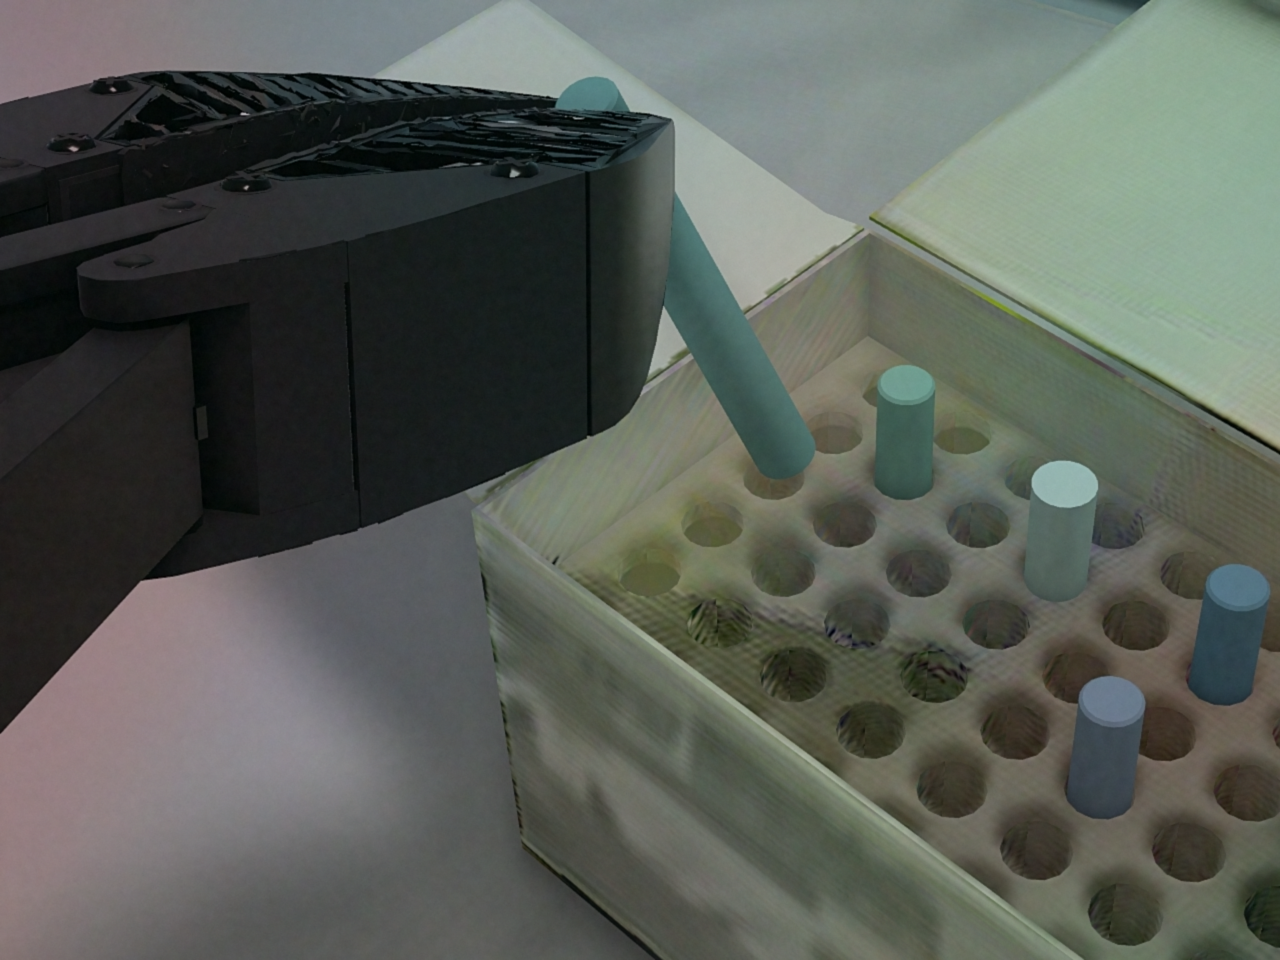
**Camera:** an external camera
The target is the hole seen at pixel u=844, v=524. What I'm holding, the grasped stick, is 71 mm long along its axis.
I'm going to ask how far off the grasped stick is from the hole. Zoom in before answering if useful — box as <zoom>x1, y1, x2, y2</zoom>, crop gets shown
<zoom>630, 220, 1040, 630</zoom>
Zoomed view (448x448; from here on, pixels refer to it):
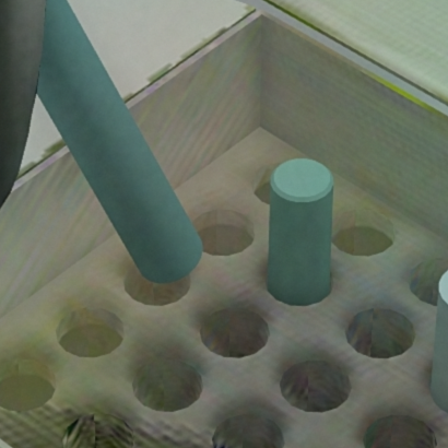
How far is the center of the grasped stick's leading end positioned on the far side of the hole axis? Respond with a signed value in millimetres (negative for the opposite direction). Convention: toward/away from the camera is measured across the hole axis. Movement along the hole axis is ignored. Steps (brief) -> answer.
Bottom at (169, 254), hole at (234, 332)
Gap along the axis ≈ 15.2 mm
Pushed straight in, it lands at (171, 339)
Its miss has a component of 6.2 px towards the camera
Scale that way ≈ 5.71 px/mm
Offset = 6.2 / 5.71 = 1.1 mm
=> -1.1
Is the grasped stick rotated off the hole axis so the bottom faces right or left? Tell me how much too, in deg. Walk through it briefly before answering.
Bottom at (169, 254)
30 mm back along its center line: (85, 107)
If it were straight, that would be at (166, 71)
The difference has a component of 80.7 px left
At about 8.68 px/mm, that's 80.7 / 8.68 = 9.3 mm
Its tail end leans asin(9.3 / 30) = 18° that way, so its bottom points right
=> 18 degrees right
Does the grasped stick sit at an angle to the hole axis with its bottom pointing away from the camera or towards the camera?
away
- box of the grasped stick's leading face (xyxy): [137, 226, 202, 283]
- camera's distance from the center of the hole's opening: 33.8 cm
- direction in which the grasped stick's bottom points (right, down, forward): [0.37, 0.56, 0.74]
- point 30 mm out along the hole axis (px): (236, 160)
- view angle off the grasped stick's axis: 41 degrees
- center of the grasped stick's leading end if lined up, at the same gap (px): (235, 248)
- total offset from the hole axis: 8.2 mm
